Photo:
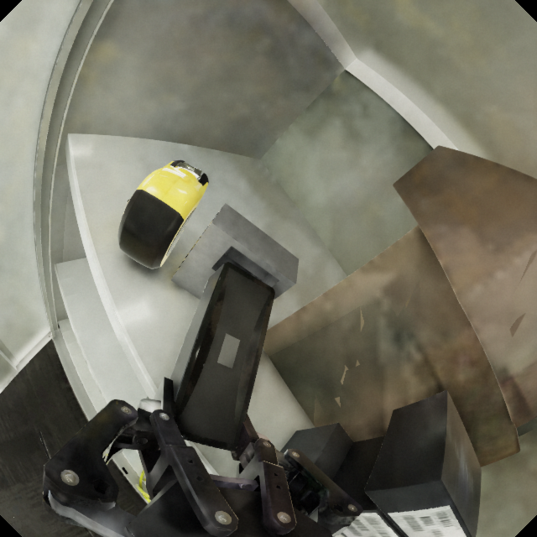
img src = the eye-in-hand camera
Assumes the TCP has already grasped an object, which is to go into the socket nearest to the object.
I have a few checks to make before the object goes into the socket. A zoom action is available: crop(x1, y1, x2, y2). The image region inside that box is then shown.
crop(130, 200, 410, 480)
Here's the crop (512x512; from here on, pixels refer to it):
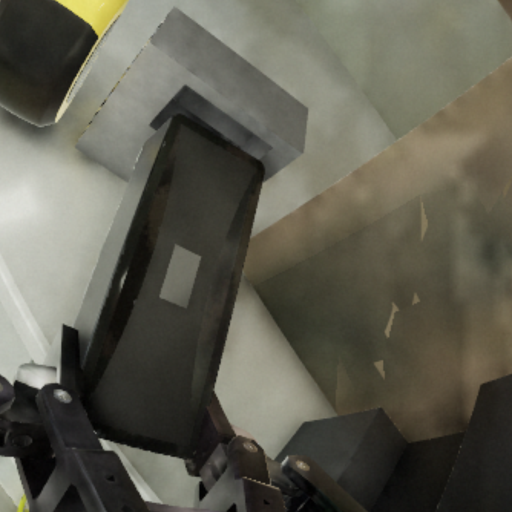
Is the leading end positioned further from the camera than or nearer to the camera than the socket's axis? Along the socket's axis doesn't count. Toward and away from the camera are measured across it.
Further
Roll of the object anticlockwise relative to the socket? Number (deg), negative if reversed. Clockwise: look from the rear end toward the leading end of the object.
0
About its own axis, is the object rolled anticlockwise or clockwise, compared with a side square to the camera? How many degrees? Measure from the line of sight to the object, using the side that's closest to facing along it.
Clockwise, 21°
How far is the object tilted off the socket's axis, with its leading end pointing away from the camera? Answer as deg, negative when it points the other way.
-12
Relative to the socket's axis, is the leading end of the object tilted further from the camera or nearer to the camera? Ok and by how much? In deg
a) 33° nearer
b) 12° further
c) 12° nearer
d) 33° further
c
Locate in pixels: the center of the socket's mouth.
(209, 136)
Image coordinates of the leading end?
(204, 151)
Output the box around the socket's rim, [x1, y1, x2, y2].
[148, 83, 273, 181]
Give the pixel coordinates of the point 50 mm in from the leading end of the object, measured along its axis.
(171, 254)
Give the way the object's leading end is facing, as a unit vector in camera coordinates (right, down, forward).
[0.20, -0.76, 0.61]
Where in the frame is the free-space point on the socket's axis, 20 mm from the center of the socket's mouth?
(198, 168)
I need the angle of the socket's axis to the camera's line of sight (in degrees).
43°
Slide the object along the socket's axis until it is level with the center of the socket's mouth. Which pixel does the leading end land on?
(207, 142)
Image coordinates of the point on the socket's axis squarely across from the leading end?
(206, 145)
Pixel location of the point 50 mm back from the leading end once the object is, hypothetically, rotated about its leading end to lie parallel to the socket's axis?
(173, 242)
